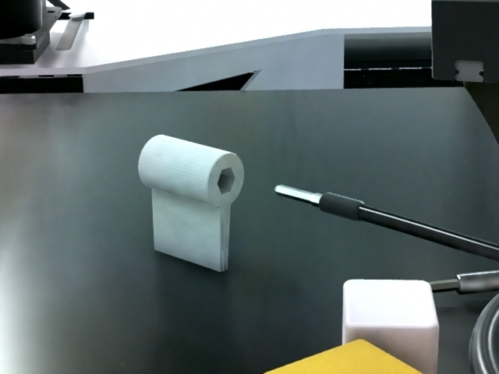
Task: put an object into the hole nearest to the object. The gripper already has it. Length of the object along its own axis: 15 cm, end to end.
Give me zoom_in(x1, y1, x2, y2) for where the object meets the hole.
zoom_in(200, 70, 380, 250)
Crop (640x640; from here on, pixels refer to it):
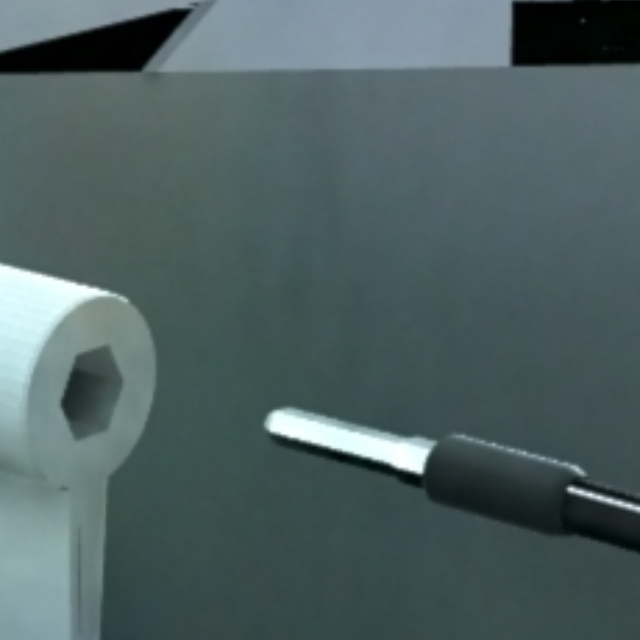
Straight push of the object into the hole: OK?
Yes. It's lined up and straight, so push it straight in.
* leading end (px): (272, 423)
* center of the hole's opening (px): (92, 392)
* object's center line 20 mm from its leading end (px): (436, 468)
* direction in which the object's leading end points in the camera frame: [-0.77, -0.21, 0.60]
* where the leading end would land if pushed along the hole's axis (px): (96, 375)
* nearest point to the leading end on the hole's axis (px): (267, 440)
